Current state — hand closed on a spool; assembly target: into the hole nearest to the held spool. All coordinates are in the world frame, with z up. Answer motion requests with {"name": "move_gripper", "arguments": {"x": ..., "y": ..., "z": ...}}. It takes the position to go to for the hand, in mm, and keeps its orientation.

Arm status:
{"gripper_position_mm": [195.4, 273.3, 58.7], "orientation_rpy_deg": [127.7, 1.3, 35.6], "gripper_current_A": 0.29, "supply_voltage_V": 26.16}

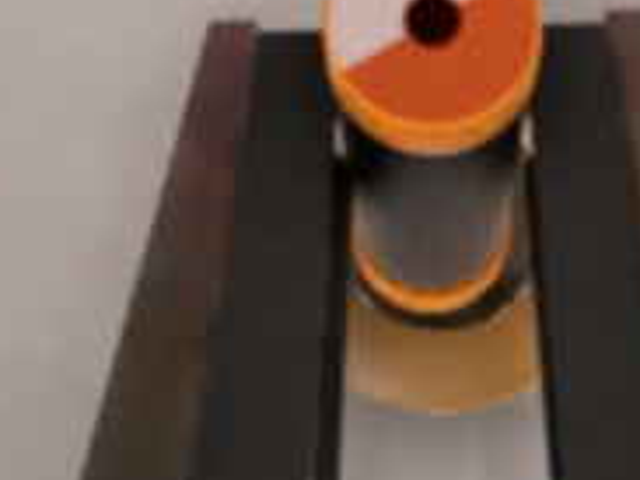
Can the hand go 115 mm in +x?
{"name": "move_gripper", "arguments": {"x": 310.4, "y": 273.3, "z": 58.7}}
